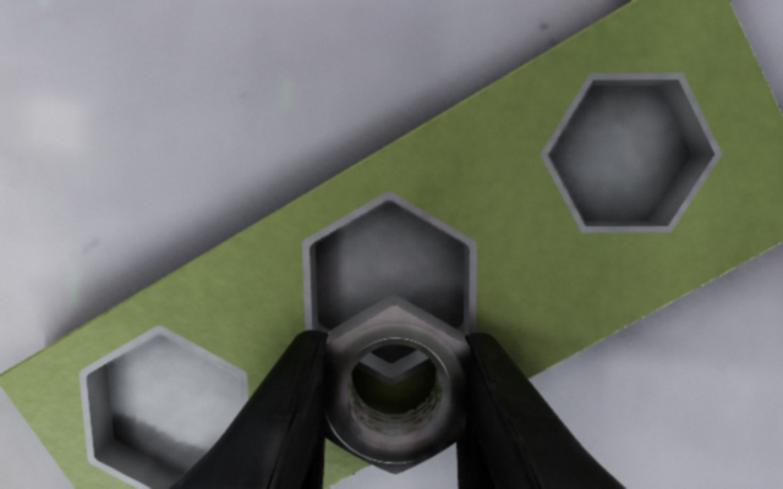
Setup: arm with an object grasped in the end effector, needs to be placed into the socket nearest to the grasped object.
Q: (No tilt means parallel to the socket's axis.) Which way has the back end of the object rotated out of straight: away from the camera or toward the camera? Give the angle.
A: Toward the camera, 5°
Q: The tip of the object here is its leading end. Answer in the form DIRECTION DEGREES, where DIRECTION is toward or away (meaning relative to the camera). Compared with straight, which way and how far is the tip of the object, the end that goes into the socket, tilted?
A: away 5
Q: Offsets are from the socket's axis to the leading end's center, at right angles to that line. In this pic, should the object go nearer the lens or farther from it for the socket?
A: Nearer
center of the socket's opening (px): [390, 291]
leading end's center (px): [393, 370]
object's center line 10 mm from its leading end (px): [395, 389]
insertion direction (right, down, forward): [0.00, -0.15, 0.99]
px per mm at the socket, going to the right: 5.8
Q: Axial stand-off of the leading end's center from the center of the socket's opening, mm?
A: Can't tell exactly from nearly end-on: roughly 0 to 5 mm. A side view would help.
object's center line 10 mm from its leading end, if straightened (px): [393, 394]
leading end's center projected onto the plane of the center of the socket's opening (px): [393, 364]
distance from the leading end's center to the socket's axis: 13.4 mm
